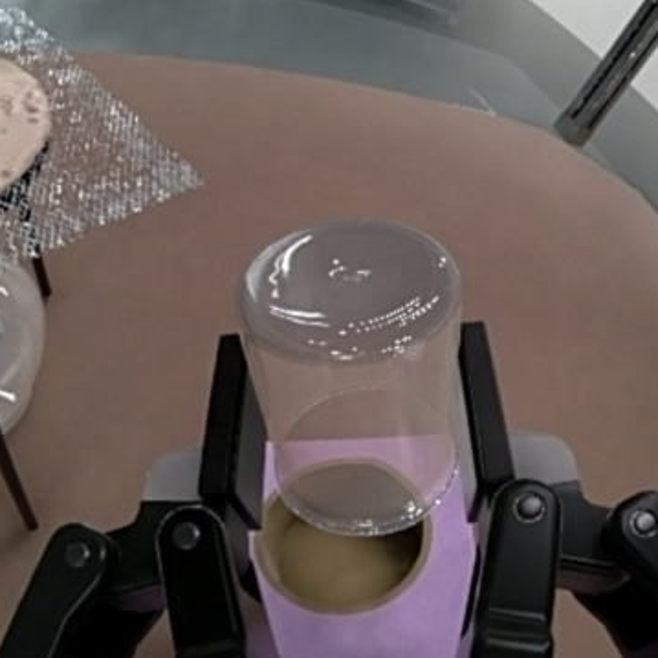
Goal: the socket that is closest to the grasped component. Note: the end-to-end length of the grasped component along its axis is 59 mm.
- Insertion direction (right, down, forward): [0.09, 0.77, 0.63]
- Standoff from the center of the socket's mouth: 34.1 mm
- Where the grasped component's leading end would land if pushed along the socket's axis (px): (375, 513)
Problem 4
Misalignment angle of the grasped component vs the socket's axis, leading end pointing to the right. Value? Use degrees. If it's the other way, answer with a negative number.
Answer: -1
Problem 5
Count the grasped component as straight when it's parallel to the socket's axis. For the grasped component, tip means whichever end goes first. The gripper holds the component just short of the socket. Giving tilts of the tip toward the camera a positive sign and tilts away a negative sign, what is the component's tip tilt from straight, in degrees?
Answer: +2°
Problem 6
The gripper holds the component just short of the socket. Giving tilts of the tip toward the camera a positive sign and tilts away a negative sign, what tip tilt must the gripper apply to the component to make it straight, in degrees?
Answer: -2°
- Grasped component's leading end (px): (366, 452)
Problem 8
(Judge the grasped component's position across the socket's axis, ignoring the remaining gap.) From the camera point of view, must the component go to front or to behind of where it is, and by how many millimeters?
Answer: To front, 3.6 mm
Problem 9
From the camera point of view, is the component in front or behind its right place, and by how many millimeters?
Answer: Behind, 3.6 mm
